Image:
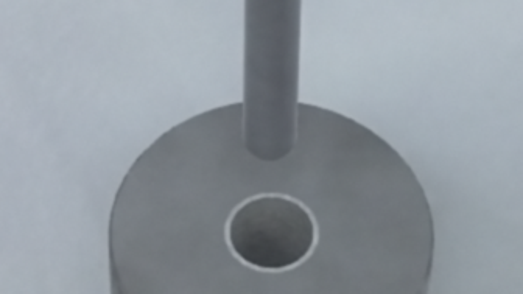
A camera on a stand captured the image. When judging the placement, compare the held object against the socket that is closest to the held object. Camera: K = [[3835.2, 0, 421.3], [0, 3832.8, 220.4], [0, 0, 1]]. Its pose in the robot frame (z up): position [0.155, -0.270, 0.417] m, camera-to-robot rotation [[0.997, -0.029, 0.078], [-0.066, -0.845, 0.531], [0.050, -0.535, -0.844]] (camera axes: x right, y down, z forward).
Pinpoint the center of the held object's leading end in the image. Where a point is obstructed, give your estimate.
[269, 144]
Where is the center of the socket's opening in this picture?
[271, 232]
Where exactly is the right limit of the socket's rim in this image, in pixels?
[313, 233]
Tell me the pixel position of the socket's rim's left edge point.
[229, 231]
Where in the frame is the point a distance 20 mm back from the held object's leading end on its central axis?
[271, 38]
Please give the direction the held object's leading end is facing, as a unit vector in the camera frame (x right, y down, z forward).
[-0.05, 0.54, 0.84]
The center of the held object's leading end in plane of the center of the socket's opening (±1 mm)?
No
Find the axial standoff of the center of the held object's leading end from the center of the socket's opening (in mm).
16 mm
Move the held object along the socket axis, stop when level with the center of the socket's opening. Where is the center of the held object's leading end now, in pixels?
[267, 221]
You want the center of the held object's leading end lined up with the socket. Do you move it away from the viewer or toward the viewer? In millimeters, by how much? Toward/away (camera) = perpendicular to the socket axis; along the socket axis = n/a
Toward, 1 mm
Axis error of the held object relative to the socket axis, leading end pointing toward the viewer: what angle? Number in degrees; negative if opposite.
+1
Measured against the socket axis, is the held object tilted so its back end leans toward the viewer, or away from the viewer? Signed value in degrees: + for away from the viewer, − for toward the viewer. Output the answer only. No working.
+1
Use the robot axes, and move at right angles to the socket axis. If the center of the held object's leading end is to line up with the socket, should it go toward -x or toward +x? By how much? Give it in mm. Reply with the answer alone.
0 mm
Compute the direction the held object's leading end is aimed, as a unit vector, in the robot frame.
[0.00, -0.01, -1.00]
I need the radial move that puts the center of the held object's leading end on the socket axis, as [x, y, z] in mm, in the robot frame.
[0.5, -1.5, 0.0]
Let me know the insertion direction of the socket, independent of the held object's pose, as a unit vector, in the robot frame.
[0.00, 0.00, -1.00]
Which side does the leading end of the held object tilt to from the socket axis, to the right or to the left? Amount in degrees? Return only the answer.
0°
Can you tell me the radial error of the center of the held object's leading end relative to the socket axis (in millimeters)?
2 mm
